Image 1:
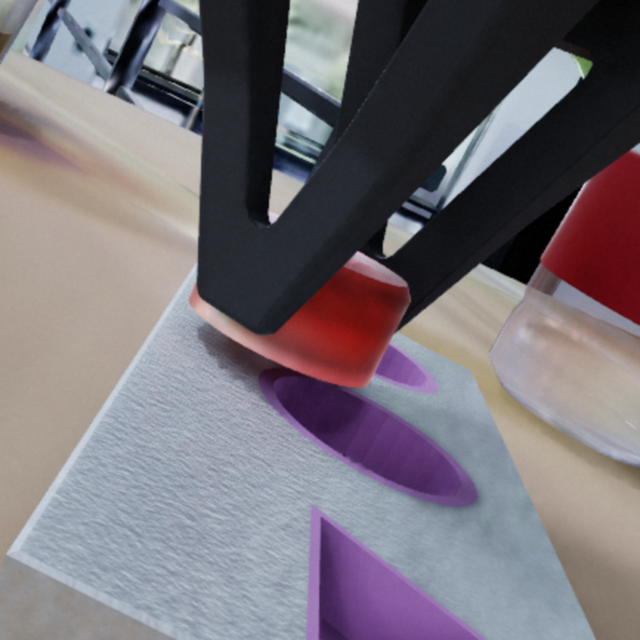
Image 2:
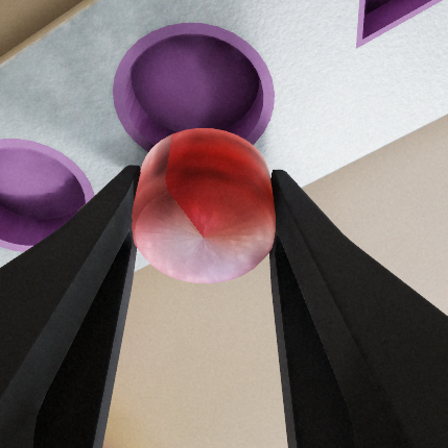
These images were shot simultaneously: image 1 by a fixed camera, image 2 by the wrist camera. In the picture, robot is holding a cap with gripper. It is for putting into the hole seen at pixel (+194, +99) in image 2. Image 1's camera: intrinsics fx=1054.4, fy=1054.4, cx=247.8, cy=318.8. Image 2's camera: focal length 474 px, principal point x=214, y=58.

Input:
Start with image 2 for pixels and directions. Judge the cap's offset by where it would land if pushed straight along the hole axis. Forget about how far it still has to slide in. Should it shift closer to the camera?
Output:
Yes

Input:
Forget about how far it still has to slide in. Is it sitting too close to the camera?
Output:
No

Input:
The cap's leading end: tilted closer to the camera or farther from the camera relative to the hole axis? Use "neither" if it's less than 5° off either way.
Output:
neither
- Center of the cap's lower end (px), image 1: x=279, y=338
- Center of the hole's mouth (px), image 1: x=367, y=433
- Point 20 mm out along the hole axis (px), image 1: x=430, y=324
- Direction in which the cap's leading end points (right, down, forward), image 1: [-0.42, 0.88, 0.21]
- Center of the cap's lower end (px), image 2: x=205, y=182
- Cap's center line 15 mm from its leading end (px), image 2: x=204, y=229
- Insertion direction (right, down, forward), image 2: [0.00, -0.41, 0.91]
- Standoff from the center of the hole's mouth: 4.8 mm
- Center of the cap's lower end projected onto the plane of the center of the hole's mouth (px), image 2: x=205, y=170
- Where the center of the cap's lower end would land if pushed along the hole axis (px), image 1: x=266, y=363
